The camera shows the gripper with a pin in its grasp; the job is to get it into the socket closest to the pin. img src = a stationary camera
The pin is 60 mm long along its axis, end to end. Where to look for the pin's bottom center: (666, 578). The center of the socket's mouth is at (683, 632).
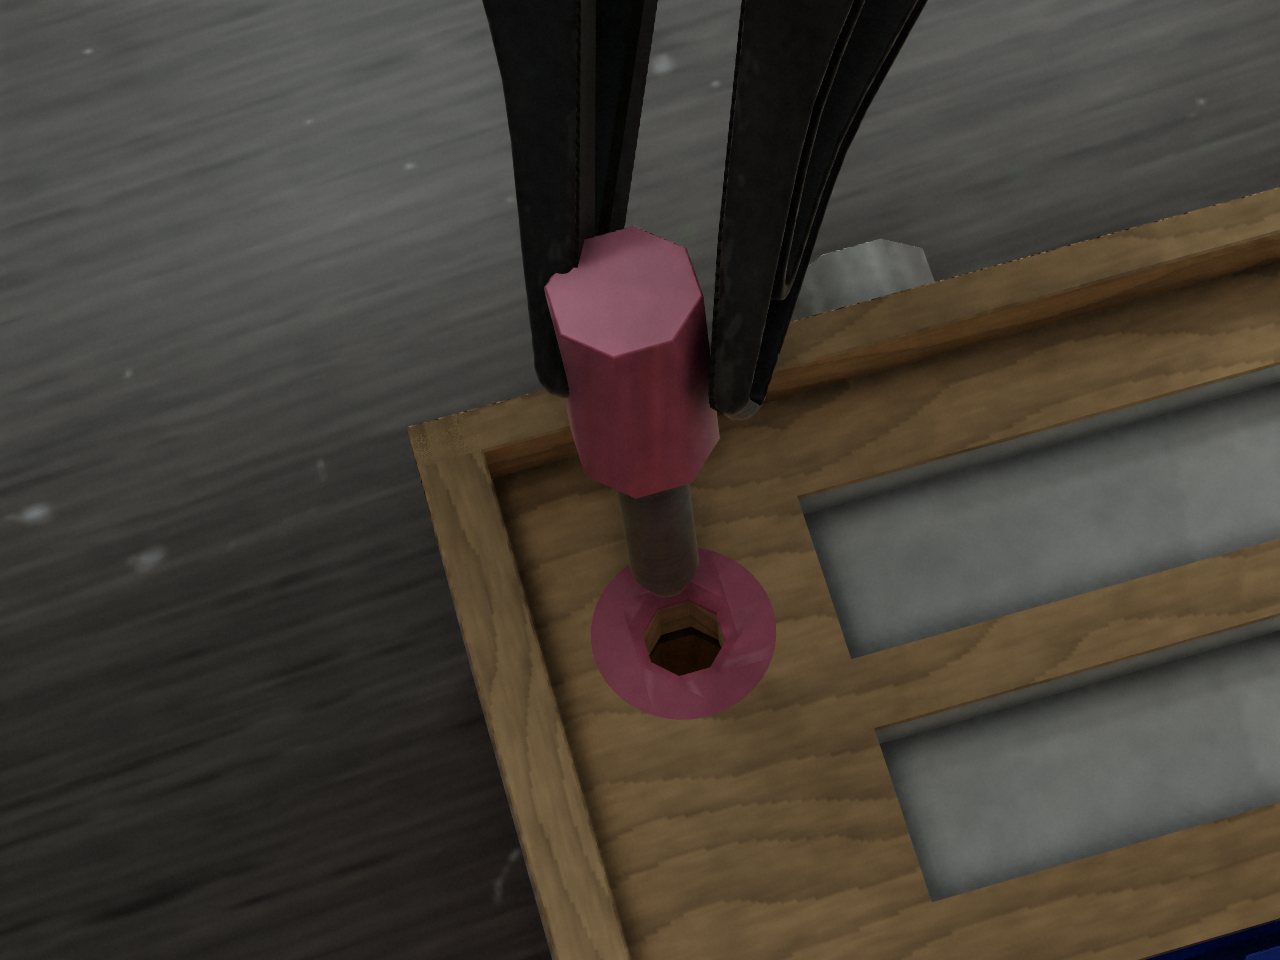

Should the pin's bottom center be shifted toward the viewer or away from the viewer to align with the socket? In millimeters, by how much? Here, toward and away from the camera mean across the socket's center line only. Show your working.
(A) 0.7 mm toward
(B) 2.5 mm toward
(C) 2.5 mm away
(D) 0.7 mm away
Bottom at (666, 578), socket at (683, 632)
Gap along the axis ≈ 10.8 mm
Pushed straight in, it lands at (670, 613)
Its miss has a component of 19.9 px away from the viewer
Scale that way ≈ 7.83 px/mm
Offset = 19.9 / 7.83 = 2.5 mm
Answer: B
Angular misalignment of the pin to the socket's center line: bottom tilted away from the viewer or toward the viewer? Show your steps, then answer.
If it were straight, the pin would be seen about 23° from end-on
It's seen about 29° from end-on
Its upper end leans 29 - 23 = 6° away from the viewer, so its bottom points toward the viewer
Answer: toward
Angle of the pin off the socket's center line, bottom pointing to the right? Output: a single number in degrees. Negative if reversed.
1
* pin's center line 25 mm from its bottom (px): (650, 468)
